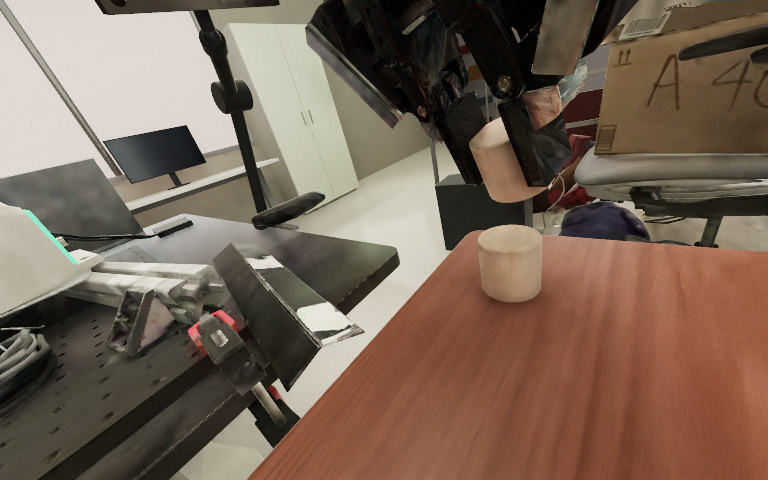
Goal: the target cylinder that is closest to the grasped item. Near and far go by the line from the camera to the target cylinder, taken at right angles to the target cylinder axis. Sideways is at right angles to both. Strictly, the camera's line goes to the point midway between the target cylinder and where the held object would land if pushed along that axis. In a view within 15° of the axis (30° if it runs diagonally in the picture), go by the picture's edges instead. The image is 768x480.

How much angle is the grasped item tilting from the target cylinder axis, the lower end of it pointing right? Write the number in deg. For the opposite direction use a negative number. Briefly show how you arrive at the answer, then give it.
Lower end at (520, 183)
20 mm back along its center line: (507, 147)
If it were straight, that would be at (519, 140)
The difference has a component of 11.9 px left
At about 2.55 px/mm, that's 11.9 / 2.55 = 4.7 mm
Its rear end leans asin(4.7 / 20) = 14° that way, so its lower end points right
Answer: 14
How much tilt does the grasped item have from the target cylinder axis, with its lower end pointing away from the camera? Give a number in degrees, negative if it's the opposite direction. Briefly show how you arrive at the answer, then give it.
If it were straight, the grasped item would be seen about 72° from end-on
It's seen about 58° from end-on
Its rear end leans 72 - 58 = 14° closer to the camera, so its lower end points farther from the camera
Answer: 14
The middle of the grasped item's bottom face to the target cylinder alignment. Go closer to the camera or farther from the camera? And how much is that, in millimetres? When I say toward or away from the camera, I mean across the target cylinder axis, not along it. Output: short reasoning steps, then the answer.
Lower end at (520, 183), target cylinder at (508, 237)
Gap along the axis ≈ 23.3 mm
Pushed straight on, it lands at (522, 226)
Its miss has a component of 9.5 px farther from the camera
Scale that way ≈ 0.92 px/mm
Offset = 9.5 / 0.92 = 10.3 mm
Answer: closer, 10.3 mm
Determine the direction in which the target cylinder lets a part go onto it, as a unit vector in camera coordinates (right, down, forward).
[0.25, 0.87, 0.42]
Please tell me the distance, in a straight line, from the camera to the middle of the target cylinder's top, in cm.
14.4 cm
